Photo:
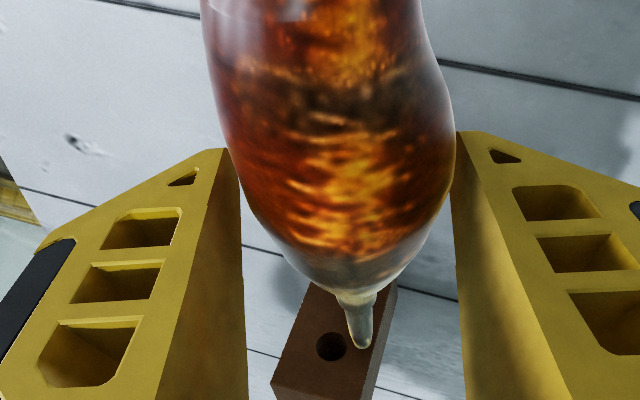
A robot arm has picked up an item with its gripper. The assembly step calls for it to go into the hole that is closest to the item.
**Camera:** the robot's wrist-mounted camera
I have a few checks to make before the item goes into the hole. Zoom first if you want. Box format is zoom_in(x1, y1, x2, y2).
zoom_in(290, 230, 460, 400)
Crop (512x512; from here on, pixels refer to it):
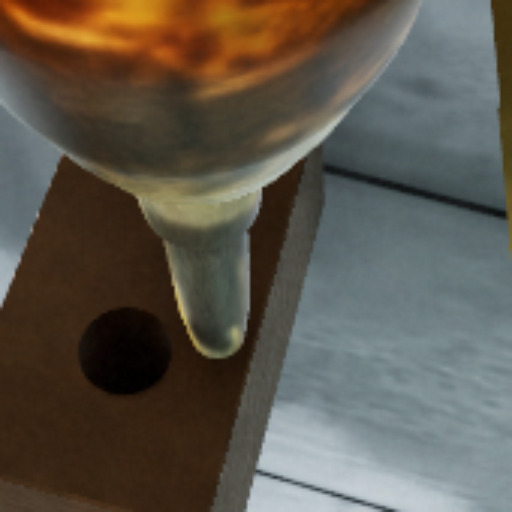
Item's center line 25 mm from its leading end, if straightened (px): [200, 204]
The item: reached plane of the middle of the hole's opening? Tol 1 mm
Yes
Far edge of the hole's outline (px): [118, 308]
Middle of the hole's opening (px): [125, 350]
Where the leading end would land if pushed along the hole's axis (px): [218, 339]
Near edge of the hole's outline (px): [131, 394]
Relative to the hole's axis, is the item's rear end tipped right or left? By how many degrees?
Left, 1°
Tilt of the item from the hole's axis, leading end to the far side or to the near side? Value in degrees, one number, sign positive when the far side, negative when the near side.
4
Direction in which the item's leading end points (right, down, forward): [0.13, 0.64, 0.76]
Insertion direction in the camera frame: [0.13, 0.69, 0.71]
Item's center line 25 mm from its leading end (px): [200, 220]
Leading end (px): [218, 335]
